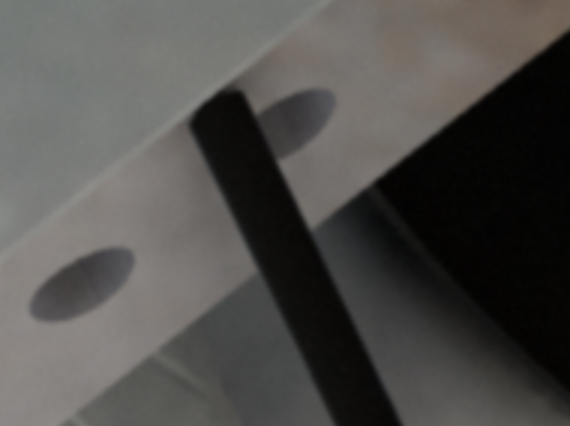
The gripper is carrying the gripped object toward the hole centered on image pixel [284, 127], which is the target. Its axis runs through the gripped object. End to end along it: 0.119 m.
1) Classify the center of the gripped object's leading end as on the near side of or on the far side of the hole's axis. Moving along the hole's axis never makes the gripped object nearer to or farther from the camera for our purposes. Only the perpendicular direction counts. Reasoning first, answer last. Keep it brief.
Leading end at (217, 112), hole at (284, 127)
Gap along the axis ≈ 0.3 mm
Pushed straight in, it lands at (215, 108)
Its miss has a component of 47.0 px to the near side
Scale that way ≈ 6.41 px/mm
Offset = 47.0 / 6.41 = 7.3 mm
=> Near side
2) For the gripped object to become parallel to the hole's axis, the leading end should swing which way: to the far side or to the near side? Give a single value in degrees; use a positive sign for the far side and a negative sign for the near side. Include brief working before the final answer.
Leading end at (217, 112)
20 mm back along its center line: (324, 332)
If it were straight, that would be at (325, 333)
The difference has a component of 1.5 px to the near side
At about 6.17 px/mm, that's 1.5 / 6.17 = 0.2 mm
Its tail end leans asin(0.2 / 20) = 1° that way, so its leading end points to the far side
=> -1
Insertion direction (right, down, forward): [-0.38, -0.79, 0.48]
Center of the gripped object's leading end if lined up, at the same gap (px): (285, 130)
